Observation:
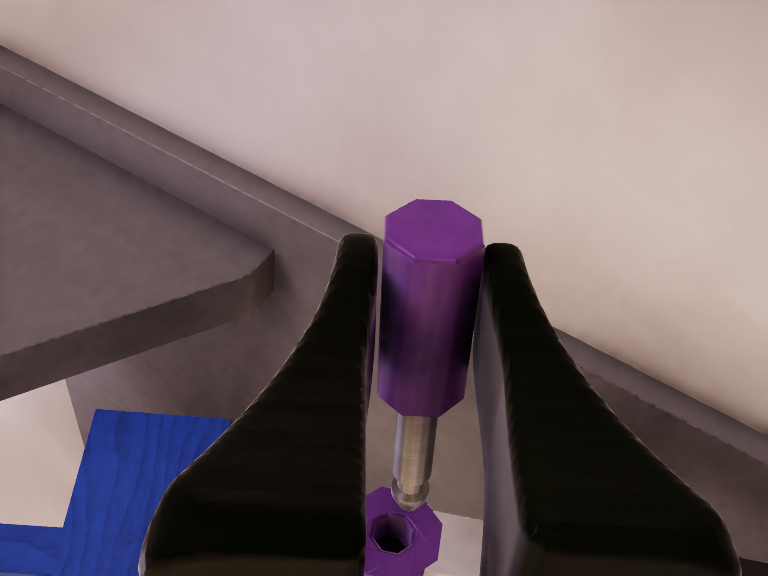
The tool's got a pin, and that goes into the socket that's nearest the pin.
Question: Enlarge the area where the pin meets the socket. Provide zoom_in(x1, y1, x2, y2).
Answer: zoom_in(300, 396, 480, 576)
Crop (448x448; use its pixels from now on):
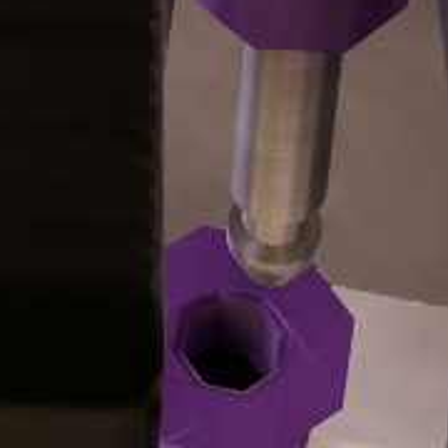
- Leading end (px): [271, 268]
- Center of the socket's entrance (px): [232, 341]
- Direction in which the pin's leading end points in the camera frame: [-0.04, 0.74, 0.67]
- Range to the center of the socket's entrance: 21.2 cm
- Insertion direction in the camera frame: [-0.09, 0.67, 0.73]
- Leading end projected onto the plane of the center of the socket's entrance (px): [253, 345]
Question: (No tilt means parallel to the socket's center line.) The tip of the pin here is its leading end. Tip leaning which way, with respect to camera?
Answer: Toward the camera.
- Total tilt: 6°
